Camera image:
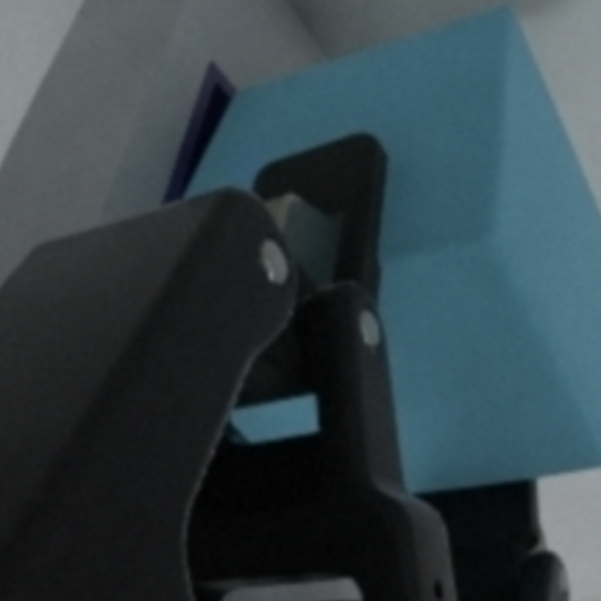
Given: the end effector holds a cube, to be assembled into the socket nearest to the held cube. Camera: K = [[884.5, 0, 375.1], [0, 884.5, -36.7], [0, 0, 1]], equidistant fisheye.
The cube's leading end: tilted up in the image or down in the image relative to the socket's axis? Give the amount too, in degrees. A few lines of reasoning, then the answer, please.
Leading end at [267, 295]
50 mm back along its center line: [511, 243]
If it were straight, that would be at [510, 245]
The difference has a component of 1.5 px up in the image
At about 5.69 px/mm, that's 1.5 / 5.69 = 0.3 mm
Its tail end leans asin(0.3 / 50) = 0° that way
=> 0°

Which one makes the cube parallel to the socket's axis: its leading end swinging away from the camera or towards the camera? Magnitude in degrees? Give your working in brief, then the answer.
Leading end at [267, 295]
50 mm back along its center line: [511, 243]
If it were straight, that would be at [510, 245]
The difference has a component of 1.8 px away from the camera
At about 1.69 px/mm, that's 1.8 / 1.69 = 1.1 mm
Its tail end leans asin(1.1 / 50) = 1° that way, so its leading end points towards the camera
=> Away, 1°

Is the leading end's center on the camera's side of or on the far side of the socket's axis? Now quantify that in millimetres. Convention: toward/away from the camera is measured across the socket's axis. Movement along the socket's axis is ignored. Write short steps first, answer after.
Leading end at [267, 295], socket at [267, 282]
Gap along the axis ≈ 4.7 mm
Pushed straight in, it lands at [248, 298]
Its miss has a component of 21.7 px towards the camera
Scale that way ≈ 2.72 px/mm
Offset = 21.7 / 2.72 = 8.0 mm
=> Camera's side, 8.0 mm

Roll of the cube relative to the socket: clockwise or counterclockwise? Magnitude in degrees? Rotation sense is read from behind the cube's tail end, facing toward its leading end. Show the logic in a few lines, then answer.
Across its leading end, its midline runs from [186, 183] to [337, 385]
Matched to the socket, that would run from [178, 205] to [340, 363]
So it's rolled about 11° clockwise
=> Clockwise, 11°

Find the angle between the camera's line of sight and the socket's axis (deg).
57°

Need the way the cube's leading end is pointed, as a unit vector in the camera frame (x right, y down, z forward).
[-0.89, 0.32, 0.33]

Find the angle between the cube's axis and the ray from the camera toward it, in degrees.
58°

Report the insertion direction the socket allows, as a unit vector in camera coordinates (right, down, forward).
[-0.88, 0.32, 0.35]

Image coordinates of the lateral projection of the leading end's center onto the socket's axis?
[286, 279]
